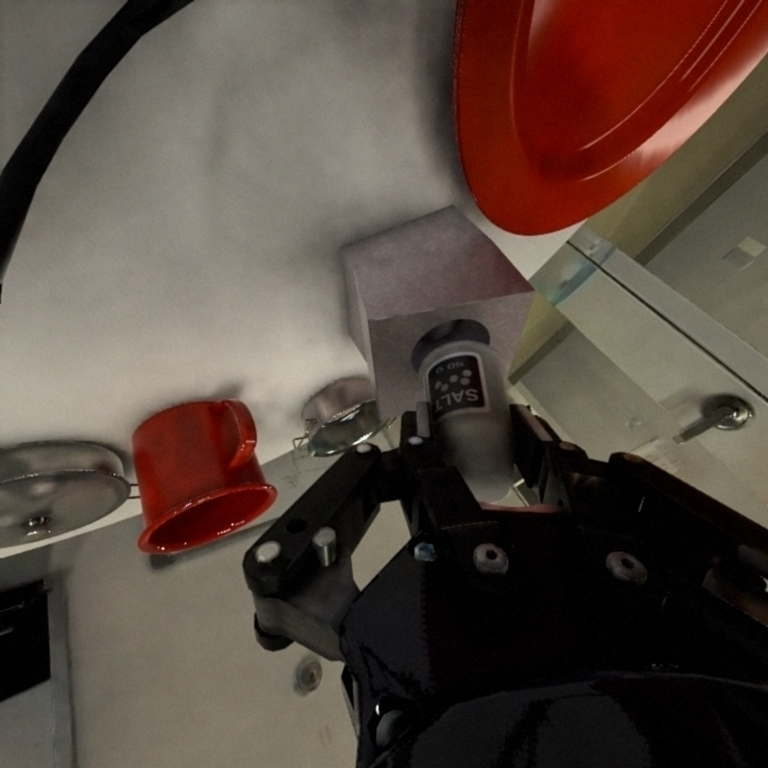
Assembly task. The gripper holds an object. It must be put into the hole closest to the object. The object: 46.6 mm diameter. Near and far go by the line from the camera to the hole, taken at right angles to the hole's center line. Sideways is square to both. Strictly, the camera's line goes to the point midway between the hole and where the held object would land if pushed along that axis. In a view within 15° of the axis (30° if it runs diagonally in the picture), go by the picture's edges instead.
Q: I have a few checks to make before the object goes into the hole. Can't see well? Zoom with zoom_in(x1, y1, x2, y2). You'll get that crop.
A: zoom_in(290, 240, 600, 550)
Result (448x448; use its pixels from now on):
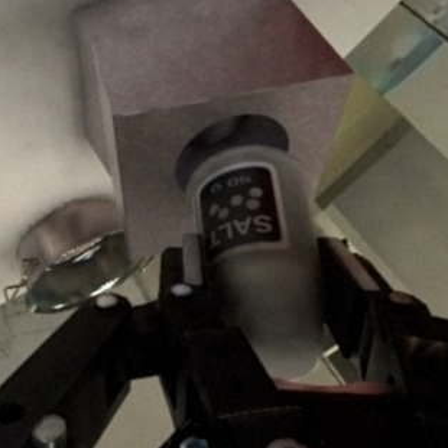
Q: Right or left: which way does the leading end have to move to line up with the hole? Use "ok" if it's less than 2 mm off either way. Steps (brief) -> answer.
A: Leading end at [246, 190], hole at [232, 161]
Gap along the axis ≈ 16.9 mm
Pushed straight in, it lands at [232, 160]
Its miss has a component of 0.7 px right
Scale that way ≈ 2.53 px/mm
Offset = 0.7 / 2.53 = 0.3 mm
Answer: ok
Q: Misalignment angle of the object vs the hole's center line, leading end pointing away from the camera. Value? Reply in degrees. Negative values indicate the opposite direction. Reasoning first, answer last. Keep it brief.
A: If it were straight, the object would be seen about 52° from end-on
It's seen about 44° from end-on
Its rear end leans 52 - 44 = 8° closer to the camera, so its leading end points farther from the camera
Answer: 8
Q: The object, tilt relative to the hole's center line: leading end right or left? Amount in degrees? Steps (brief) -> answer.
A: Leading end at [246, 190]
50 mm back along its center line: [263, 302]
If it were straight, that would be at [301, 304]
The difference has a component of 32.7 px left
At about 3.26 px/mm, that's 32.7 / 3.26 = 10.0 mm
Its rear end leans asin(10.0 / 50) = 12° that way, so its leading end points right
Answer: Right, 12°
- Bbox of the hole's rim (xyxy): [174, 114, 288, 201]
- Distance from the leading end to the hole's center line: 0.5 mm
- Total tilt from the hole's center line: 15°
